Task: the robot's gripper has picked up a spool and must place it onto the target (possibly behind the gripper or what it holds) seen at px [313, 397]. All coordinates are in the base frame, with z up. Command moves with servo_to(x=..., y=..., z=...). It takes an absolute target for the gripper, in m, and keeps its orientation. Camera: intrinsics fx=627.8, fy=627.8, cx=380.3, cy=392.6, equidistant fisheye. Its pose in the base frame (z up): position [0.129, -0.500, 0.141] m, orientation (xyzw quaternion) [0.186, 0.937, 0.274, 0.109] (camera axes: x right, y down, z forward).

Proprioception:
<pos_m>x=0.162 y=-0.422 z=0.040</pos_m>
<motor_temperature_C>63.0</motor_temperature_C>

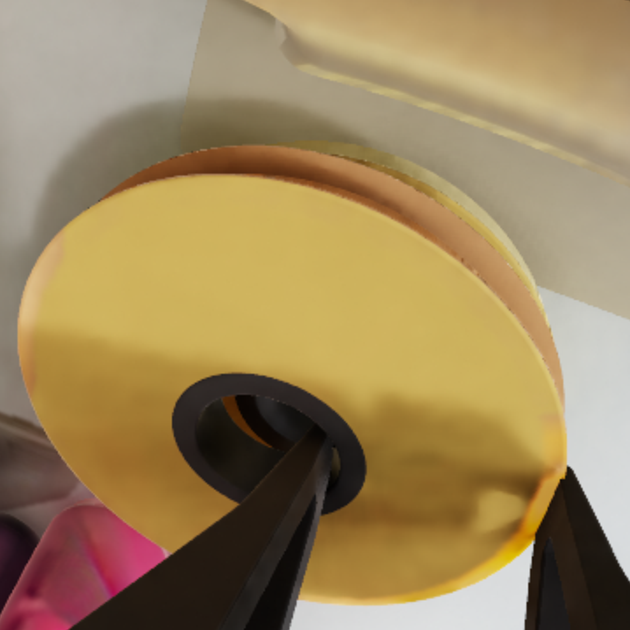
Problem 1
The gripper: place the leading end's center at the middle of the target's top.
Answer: servo_to(x=0.162, y=-0.414, z=0.026)
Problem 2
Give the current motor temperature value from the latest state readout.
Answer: 63.0 C
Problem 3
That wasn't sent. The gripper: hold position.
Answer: servo_to(x=0.162, y=-0.422, z=0.040)
